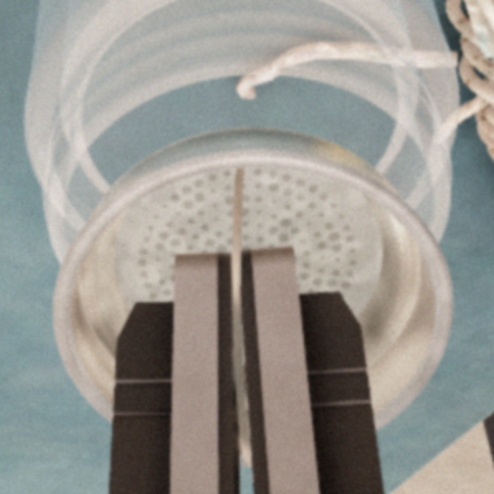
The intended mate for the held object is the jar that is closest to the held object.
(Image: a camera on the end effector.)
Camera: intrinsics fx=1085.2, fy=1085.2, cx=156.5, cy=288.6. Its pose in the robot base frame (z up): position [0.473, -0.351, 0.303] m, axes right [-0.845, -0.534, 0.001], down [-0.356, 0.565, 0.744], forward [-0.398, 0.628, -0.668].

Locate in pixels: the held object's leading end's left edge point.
(96, 272)
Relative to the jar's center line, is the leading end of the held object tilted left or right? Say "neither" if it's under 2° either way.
neither
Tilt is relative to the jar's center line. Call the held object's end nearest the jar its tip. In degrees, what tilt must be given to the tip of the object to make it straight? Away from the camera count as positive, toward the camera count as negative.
-12°
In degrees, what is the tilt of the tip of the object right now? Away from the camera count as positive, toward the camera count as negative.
+12°
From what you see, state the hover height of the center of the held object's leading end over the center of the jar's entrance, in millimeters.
6 mm
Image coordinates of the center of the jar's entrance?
(247, 226)
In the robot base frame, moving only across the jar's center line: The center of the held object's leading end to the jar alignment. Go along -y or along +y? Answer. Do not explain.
-y
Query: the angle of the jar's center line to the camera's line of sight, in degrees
45°
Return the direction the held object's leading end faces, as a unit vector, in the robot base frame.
[-0.14, 0.16, -0.98]
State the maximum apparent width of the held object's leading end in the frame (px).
306 px
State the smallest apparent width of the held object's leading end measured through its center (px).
250 px
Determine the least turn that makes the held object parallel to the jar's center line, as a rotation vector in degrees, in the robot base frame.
[-9, -8, 0]
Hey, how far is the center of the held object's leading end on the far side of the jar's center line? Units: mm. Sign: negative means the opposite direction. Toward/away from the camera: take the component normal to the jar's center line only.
1
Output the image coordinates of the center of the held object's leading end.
(247, 261)
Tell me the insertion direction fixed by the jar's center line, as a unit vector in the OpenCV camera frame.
[0.00, -0.74, 0.67]
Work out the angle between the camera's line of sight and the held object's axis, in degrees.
35°
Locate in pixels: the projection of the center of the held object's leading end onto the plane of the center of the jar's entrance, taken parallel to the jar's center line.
(244, 229)
